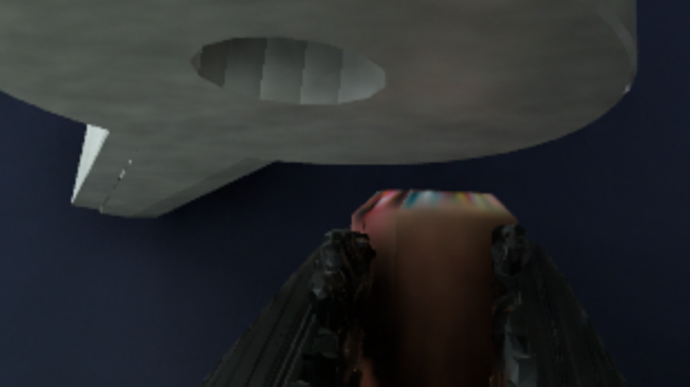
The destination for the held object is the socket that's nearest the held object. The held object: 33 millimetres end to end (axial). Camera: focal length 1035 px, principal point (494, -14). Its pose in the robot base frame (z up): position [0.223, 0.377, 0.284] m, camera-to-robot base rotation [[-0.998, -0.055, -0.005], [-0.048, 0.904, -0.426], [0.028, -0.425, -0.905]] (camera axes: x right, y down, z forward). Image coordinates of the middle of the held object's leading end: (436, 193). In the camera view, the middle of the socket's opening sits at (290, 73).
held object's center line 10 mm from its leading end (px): (431, 299)
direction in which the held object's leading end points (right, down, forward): [0.03, -0.97, 0.25]
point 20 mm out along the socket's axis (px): (262, 301)
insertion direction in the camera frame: [0.03, -0.90, 0.43]
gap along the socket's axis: 7.5 mm
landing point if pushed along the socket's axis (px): (440, 119)
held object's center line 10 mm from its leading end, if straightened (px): (430, 298)

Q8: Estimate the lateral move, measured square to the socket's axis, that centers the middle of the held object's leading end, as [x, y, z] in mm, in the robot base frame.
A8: [13.3, 0.2, 12.0]

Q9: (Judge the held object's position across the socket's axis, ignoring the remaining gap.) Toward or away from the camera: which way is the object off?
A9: Away from the camera

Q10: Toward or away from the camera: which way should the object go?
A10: Toward the camera

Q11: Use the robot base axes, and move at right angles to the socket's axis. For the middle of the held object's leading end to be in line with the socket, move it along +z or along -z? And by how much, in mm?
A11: 12.0 mm +z

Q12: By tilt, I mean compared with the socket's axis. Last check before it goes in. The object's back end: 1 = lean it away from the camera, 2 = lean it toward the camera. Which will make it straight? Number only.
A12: 2

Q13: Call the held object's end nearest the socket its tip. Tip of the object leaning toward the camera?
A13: Yes

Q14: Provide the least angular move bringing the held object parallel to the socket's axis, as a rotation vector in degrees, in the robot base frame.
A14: [11, 0, -1]

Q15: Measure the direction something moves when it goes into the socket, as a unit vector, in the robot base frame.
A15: [0.02, -1.00, 0.00]

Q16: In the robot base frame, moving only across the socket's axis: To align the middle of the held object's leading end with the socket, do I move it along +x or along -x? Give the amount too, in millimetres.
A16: 13.3 mm +x

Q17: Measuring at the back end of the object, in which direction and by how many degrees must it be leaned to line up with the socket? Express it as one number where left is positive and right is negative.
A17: +2°
